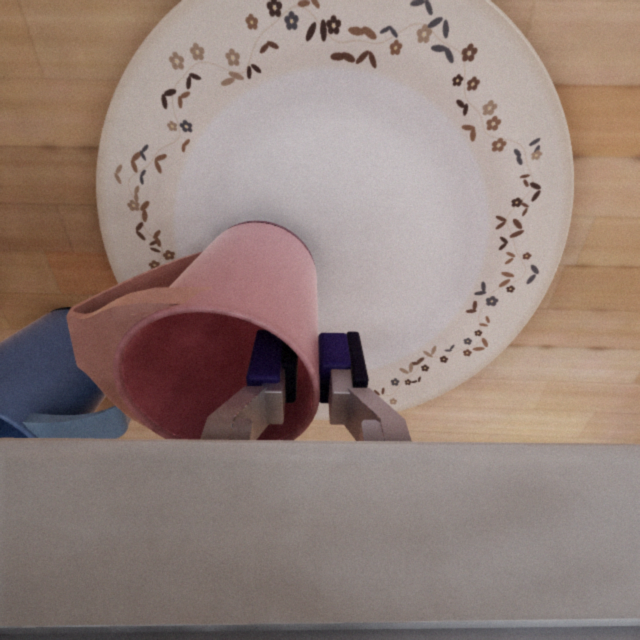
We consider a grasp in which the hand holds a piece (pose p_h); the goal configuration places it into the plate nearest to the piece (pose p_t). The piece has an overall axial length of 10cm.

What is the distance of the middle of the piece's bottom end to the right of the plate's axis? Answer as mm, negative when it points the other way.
-37.3
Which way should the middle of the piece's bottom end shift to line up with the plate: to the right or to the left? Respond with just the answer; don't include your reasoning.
right
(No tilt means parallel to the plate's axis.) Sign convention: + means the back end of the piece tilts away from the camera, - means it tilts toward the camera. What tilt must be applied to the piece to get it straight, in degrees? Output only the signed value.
-1.6
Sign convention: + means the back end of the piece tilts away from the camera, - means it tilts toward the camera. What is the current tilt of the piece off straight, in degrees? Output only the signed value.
+1.6
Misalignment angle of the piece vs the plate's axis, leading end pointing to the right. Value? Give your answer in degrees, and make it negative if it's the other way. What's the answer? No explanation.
-1.3
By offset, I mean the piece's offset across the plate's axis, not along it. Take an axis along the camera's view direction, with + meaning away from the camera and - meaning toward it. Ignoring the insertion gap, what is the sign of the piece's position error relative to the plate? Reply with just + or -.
+
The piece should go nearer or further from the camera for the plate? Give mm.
Nearer, 16.5 mm.
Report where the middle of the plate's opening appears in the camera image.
[329, 262]
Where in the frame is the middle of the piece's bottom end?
[262, 273]
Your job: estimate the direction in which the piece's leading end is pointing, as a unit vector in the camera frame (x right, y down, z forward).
[0.02, -0.55, 0.83]
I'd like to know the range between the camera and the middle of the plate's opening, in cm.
21.2 cm
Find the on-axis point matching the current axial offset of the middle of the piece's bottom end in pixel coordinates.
[329, 265]
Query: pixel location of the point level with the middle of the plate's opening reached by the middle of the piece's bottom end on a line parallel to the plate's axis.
[263, 271]
